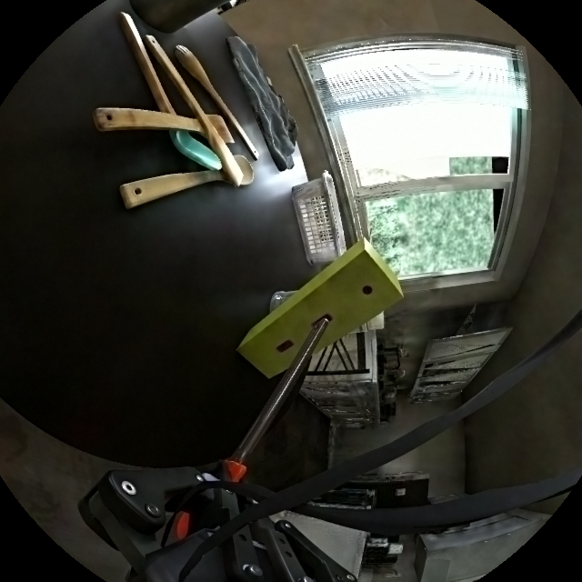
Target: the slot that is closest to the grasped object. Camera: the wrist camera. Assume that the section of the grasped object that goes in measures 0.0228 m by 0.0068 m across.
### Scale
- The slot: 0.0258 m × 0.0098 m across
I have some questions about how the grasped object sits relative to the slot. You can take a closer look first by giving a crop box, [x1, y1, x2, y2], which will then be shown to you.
[270, 290, 370, 390]
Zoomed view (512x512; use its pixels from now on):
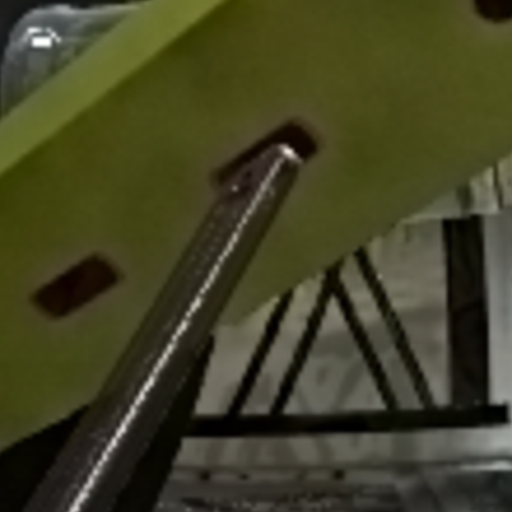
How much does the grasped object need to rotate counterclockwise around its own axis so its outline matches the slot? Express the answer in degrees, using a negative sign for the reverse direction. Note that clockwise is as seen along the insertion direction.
-3
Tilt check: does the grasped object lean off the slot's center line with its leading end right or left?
right
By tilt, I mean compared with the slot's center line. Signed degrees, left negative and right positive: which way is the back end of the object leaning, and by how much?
-9°
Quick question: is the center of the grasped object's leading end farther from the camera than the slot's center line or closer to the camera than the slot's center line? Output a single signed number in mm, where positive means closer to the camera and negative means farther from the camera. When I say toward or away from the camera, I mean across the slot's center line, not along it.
7.1
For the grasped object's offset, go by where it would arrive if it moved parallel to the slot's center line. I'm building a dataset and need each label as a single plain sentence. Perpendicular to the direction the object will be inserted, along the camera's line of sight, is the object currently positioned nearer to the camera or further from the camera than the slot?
It is positioned nearer to the camera.
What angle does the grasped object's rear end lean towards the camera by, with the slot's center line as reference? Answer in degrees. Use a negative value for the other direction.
-6
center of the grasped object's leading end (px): (270, 161)
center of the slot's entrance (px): (265, 162)
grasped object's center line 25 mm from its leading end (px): (229, 233)
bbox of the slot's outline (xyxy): [210, 118, 322, 204]
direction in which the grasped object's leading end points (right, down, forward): [0.43, -0.48, 0.76]
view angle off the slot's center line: 35 deg
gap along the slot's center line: 9.3 mm
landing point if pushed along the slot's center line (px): (277, 138)
